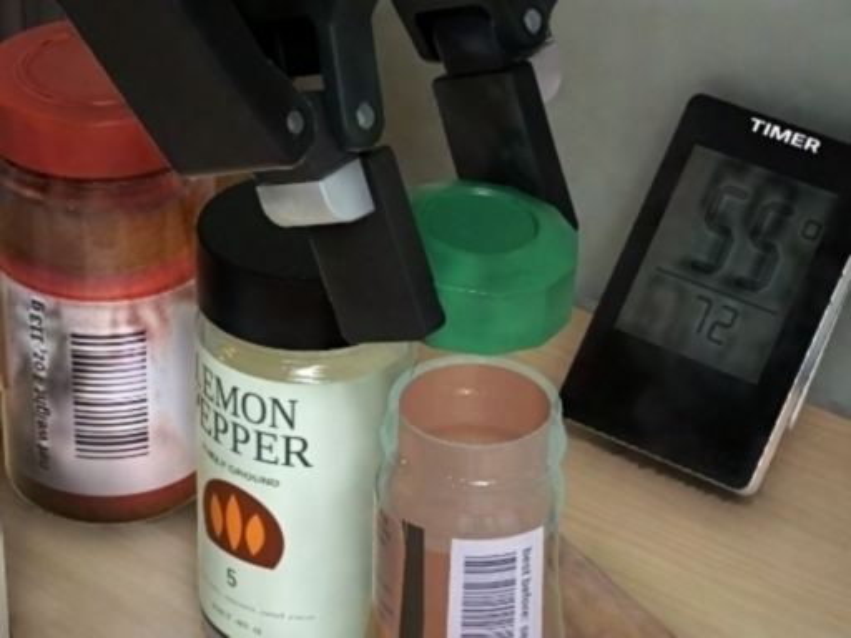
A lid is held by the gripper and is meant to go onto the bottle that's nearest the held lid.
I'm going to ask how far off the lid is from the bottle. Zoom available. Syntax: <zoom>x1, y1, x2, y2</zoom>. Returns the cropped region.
<zoom>220, 190, 630, 600</zoom>
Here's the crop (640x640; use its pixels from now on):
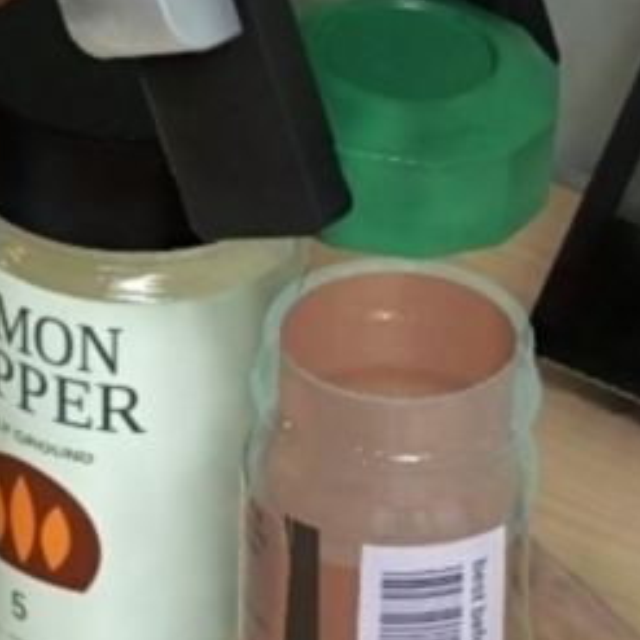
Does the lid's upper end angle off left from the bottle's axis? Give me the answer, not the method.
no
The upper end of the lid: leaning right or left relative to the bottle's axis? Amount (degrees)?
right, 5°
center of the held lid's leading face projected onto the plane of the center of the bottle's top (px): (381, 332)
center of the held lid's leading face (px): (389, 164)
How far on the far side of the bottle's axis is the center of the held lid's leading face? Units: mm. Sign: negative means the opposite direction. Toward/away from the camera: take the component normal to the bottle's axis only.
-1
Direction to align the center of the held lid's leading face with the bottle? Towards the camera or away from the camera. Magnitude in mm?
away, 1 mm
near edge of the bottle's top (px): (395, 406)
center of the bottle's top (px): (398, 329)
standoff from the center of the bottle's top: 25 mm
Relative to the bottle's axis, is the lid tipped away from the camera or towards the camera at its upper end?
towards
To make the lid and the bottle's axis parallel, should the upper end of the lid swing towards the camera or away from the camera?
away
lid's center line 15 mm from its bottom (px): (403, 64)
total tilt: 5°
